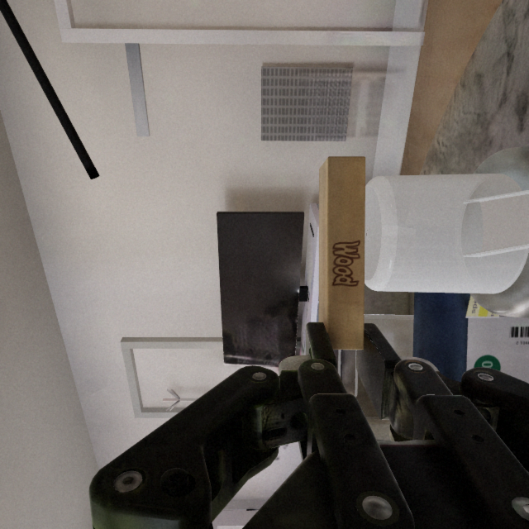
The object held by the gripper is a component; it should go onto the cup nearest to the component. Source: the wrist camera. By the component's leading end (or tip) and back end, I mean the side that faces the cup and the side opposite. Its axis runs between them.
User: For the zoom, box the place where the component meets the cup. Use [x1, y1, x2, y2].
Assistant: [200, 160, 470, 430]
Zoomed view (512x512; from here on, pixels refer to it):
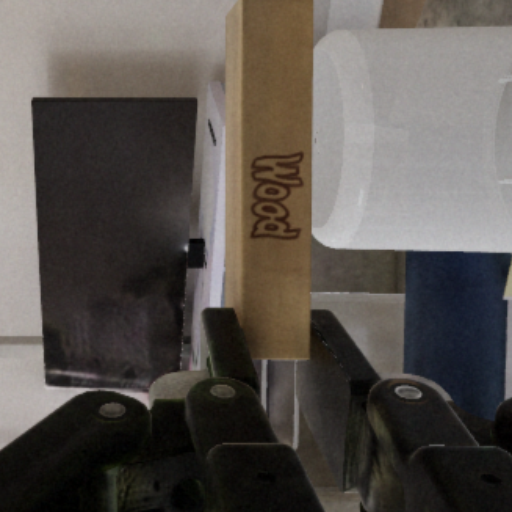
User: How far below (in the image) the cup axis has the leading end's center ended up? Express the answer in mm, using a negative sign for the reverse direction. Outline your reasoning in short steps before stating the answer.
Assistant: Leading end at [298, 177], cup at [316, 139]
Gap along the axis ≈ 1.4 mm
Pushed straight on, it lands at [304, 177]
Its miss has a component of 37.2 px toward the bottom of the picture
Scale that way ≈ 4.73 px/mm
Offset = 37.2 / 4.73 = 7.9 mm
Answer: +7.9
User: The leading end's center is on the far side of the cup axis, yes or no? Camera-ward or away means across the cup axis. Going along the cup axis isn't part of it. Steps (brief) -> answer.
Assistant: Leading end at [298, 177], cup at [316, 139]
Gap along the axis ≈ 1.4 mm
Pushed straight on, it lands at [304, 177]
Its miss has a component of 11.4 px to the far side
Scale that way ≈ 1.25 px/mm
Offset = 11.4 / 1.25 = 9.1 mm
Answer: yes
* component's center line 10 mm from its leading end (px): [252, 177]
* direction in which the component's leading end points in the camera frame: [1.00, -0.01, 0.00]
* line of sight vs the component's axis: 77°
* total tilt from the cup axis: 1°
